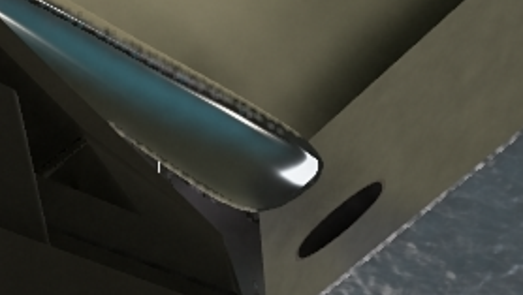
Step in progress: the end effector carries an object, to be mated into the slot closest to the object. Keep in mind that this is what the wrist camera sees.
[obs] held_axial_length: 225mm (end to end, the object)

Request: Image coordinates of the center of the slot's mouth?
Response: (339, 220)
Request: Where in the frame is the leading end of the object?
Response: (297, 192)
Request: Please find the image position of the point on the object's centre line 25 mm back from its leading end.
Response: (185, 121)
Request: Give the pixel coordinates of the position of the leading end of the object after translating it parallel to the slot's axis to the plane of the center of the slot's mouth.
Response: (323, 209)
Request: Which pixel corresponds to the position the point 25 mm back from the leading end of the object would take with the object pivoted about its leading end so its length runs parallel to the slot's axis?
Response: (171, 112)
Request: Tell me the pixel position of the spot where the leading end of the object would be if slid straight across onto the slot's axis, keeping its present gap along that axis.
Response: (312, 203)
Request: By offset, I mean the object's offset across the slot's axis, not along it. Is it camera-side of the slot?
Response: No.
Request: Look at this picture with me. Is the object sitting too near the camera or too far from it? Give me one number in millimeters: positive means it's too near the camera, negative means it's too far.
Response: -6 mm
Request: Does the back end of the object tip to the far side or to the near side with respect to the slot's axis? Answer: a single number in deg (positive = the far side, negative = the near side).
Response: -12
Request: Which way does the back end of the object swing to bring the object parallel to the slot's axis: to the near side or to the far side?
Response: far side
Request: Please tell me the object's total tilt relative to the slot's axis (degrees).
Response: 12
